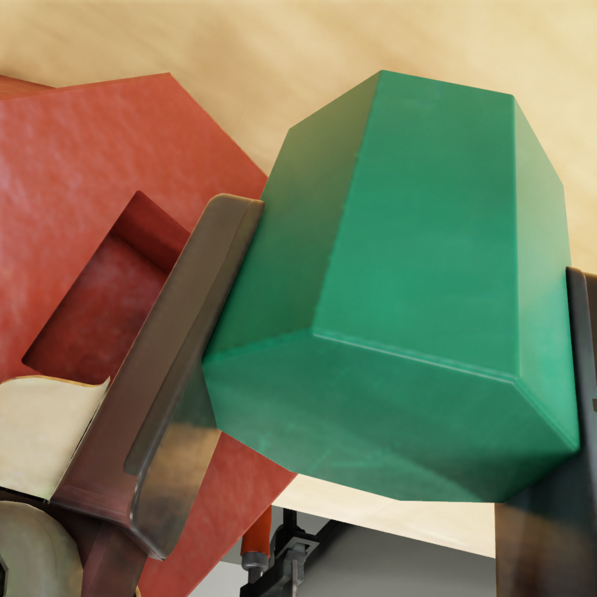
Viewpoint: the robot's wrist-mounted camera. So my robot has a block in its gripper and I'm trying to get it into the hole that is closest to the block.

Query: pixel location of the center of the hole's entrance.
(168,324)

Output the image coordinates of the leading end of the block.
(286,327)

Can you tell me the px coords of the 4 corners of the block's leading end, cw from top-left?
(278,201), (345,269), (295,476), (195,417)

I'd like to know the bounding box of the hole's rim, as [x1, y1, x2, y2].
[19, 188, 267, 458]

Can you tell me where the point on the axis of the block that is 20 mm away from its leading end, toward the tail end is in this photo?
(401,295)

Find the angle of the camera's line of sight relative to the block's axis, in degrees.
48

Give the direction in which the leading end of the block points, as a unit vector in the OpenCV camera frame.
[-0.73, 0.24, 0.64]

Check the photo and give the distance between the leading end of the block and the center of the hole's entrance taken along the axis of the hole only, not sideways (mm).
33.8

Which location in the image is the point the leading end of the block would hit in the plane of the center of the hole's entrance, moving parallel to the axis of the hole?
(168,342)

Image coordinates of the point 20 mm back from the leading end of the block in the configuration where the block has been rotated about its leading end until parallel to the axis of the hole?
(399,314)

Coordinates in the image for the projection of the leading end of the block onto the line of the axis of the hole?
(285,304)

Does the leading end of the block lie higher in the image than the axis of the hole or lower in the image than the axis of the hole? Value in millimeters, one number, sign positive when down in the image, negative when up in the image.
3.5

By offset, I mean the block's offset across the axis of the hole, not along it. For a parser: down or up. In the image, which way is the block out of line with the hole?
down

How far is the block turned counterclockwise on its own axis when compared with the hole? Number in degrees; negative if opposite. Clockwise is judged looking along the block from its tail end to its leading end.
0

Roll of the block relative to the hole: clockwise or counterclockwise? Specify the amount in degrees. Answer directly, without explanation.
0°

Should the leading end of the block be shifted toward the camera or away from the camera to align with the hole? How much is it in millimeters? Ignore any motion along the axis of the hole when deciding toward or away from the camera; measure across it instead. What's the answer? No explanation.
0.5 mm away

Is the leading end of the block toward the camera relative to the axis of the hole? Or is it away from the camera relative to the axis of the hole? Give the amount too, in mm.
0.5 mm toward

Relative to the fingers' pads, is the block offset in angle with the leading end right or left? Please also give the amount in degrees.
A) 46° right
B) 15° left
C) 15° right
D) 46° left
D

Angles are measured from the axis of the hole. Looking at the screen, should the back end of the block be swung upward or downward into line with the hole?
downward

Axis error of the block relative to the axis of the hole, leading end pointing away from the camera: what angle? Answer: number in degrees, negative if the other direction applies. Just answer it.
-4

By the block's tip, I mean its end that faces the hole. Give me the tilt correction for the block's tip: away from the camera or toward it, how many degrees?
Away from the camera, 4°
